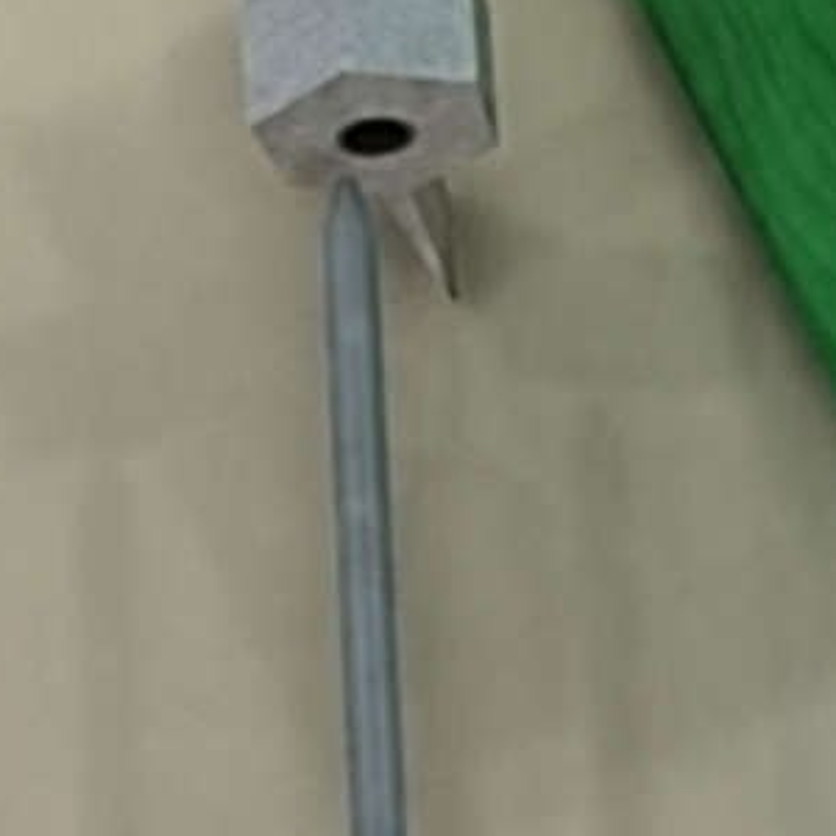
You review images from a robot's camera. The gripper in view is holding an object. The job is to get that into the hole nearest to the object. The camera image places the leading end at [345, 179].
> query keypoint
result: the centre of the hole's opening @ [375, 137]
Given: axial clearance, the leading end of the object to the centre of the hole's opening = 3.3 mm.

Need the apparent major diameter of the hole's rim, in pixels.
69
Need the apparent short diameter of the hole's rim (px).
35
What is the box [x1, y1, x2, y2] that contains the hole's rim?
[341, 119, 410, 154]
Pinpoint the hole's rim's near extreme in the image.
[375, 119]
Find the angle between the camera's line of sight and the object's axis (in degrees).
62
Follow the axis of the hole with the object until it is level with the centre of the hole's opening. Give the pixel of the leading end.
[343, 149]
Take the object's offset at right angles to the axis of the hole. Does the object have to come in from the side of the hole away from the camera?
Yes
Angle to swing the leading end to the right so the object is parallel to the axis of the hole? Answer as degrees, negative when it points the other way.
-1
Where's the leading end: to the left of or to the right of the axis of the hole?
left
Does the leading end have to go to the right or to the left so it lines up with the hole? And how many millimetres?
3.4 mm right
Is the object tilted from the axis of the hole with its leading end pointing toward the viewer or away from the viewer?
away
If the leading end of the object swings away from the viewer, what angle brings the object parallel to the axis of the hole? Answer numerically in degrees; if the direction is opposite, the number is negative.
-2
